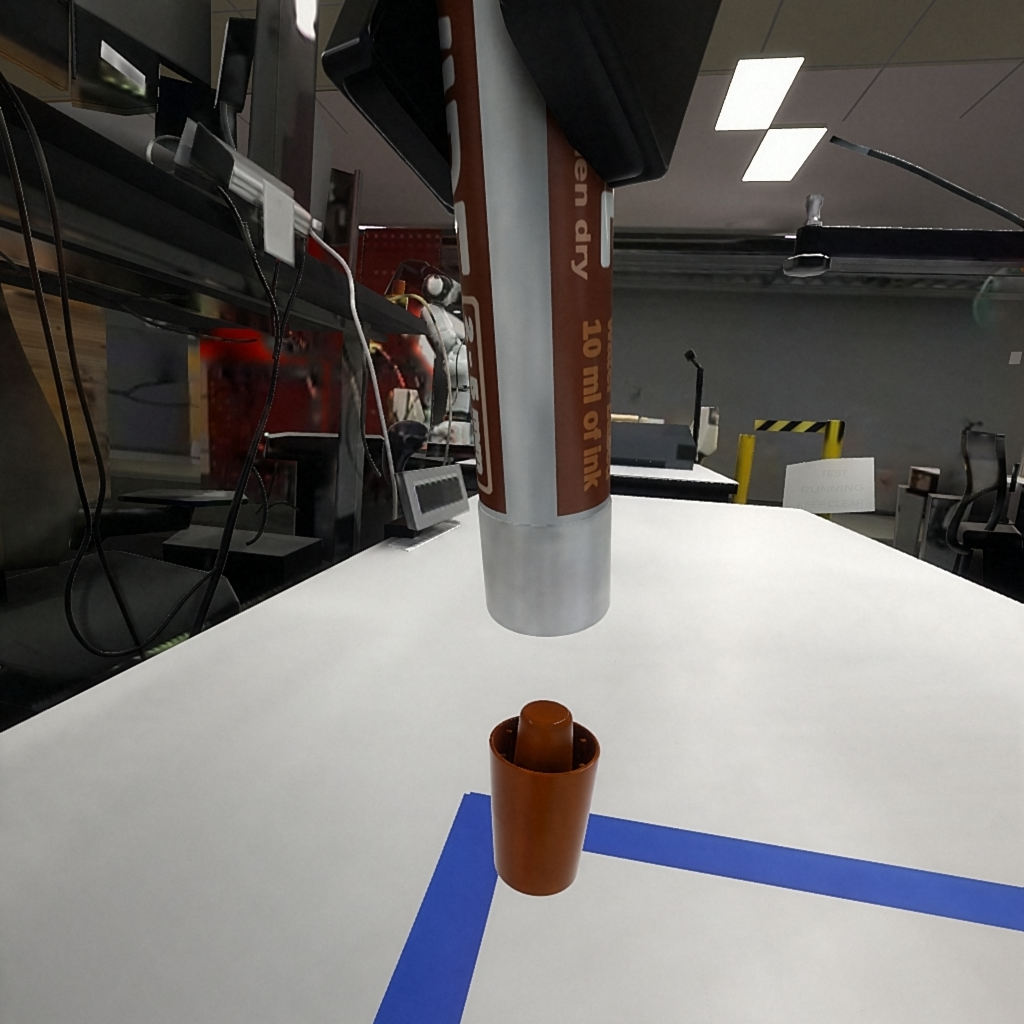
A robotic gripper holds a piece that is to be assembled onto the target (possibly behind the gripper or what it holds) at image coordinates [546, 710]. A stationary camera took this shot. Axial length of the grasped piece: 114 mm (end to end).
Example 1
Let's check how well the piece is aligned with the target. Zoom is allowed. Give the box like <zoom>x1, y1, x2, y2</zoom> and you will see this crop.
<zoom>250, 280, 840, 870</zoom>
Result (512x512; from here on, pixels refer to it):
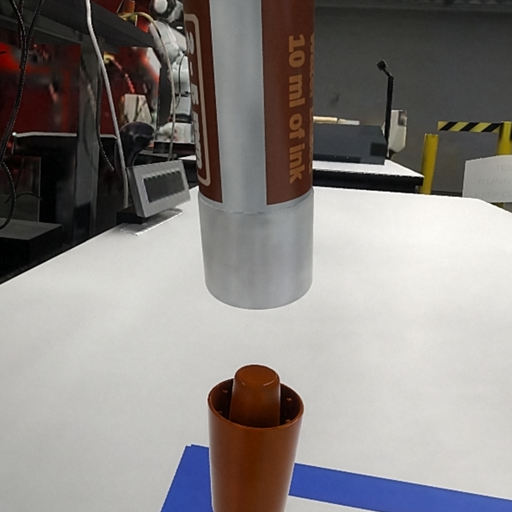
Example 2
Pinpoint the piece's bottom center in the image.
(258, 278)
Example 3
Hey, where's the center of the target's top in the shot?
(257, 373)
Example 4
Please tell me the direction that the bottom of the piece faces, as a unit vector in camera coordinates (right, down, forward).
[0.06, 0.92, 0.40]
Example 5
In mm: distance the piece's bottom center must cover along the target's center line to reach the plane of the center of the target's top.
22 mm
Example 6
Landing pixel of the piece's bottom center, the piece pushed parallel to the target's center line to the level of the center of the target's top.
(250, 399)
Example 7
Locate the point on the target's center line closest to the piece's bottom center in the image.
(265, 263)
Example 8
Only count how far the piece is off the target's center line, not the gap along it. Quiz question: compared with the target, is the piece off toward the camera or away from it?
Toward it
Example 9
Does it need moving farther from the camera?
Yes.
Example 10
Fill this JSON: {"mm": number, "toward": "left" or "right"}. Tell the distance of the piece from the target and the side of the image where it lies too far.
{"mm": 1, "toward": "left"}
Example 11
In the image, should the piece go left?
No
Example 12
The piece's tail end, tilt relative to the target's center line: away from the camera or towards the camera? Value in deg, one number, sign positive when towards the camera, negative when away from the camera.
15
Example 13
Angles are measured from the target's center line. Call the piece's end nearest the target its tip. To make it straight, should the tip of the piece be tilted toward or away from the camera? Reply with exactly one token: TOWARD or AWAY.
TOWARD
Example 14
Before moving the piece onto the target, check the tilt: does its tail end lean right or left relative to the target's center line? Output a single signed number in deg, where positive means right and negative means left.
-5
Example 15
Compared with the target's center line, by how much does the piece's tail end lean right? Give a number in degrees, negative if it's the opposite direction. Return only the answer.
-5
